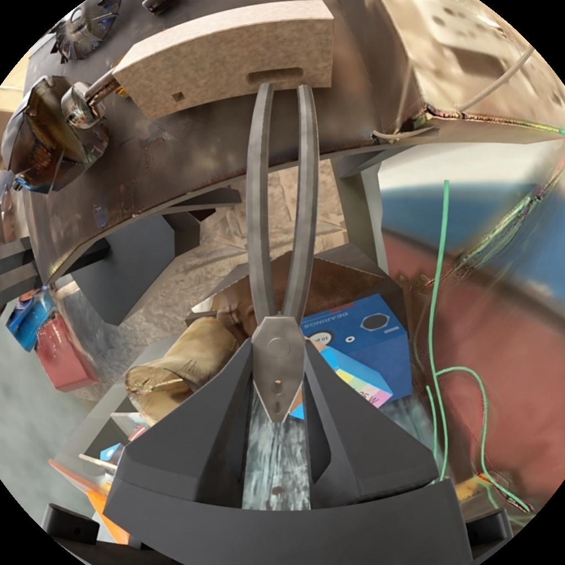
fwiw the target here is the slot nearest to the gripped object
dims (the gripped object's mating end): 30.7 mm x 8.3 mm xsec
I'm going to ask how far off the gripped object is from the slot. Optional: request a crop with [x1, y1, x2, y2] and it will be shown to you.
[110, 0, 440, 330]
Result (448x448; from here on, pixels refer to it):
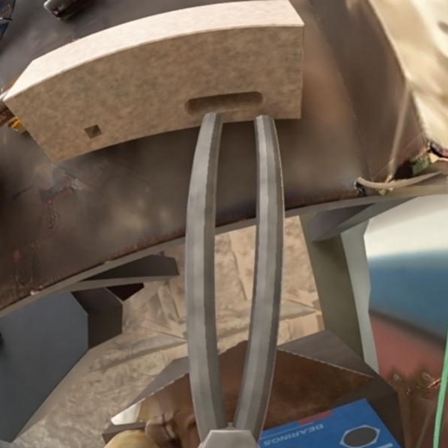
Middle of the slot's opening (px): (224, 103)
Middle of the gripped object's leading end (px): (238, 118)
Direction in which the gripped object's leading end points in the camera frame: [0.03, -0.99, -0.13]
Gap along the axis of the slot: 11 mm
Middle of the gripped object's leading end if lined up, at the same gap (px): (225, 118)
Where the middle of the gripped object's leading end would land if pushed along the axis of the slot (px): (237, 102)
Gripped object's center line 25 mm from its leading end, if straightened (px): (242, 160)
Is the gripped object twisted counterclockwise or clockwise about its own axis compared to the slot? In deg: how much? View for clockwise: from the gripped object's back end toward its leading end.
8.1° clockwise
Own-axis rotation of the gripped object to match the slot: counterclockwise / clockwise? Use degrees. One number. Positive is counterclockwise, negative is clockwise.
8.1
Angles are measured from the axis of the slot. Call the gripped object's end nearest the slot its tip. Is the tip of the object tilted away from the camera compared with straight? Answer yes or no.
no
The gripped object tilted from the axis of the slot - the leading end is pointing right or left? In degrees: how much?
4.1° right
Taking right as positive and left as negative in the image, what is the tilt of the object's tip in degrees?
4.1°
